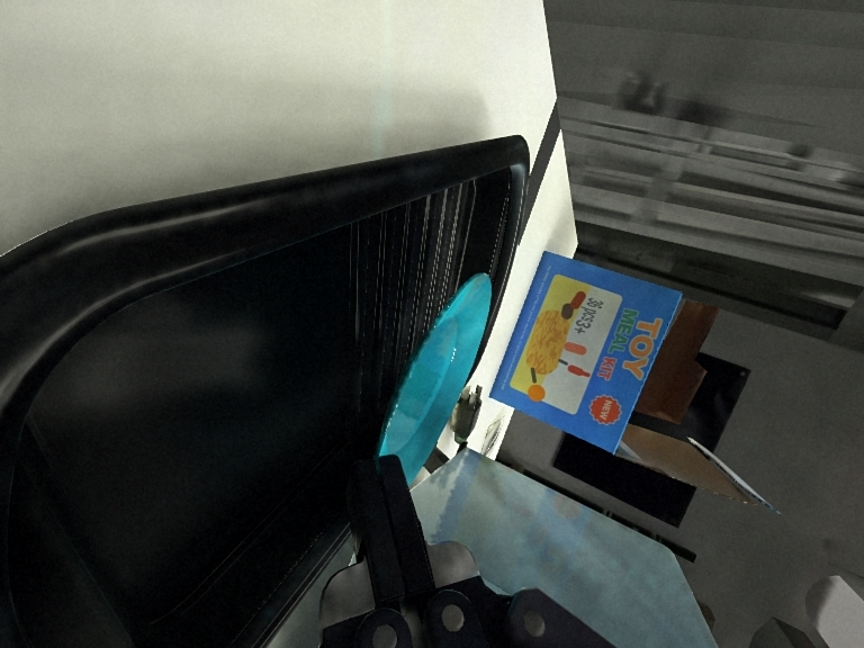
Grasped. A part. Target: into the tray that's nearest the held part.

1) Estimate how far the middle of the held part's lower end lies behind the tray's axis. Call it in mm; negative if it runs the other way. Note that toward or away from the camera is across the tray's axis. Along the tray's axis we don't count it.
6.3
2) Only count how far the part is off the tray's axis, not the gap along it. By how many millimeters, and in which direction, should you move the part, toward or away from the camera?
6.3 mm toward the camera
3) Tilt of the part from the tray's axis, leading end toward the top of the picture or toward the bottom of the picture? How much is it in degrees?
Up, 1°
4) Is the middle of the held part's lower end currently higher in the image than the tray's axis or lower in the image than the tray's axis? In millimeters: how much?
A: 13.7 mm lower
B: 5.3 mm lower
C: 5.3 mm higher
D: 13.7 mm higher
B
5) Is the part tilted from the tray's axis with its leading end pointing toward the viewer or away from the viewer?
Toward
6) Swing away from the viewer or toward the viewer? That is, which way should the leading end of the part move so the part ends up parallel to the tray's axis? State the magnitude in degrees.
Away, 4°
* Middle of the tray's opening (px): (409, 362)
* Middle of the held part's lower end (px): (420, 382)
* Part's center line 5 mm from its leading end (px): (431, 387)
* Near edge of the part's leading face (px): (397, 373)
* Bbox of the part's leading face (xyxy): [376, 307, 456, 458]
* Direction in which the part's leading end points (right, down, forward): [-0.88, -0.38, 0.28]
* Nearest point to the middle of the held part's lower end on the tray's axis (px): (421, 368)
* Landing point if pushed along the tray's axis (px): (408, 376)
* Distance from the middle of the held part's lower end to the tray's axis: 8.2 mm
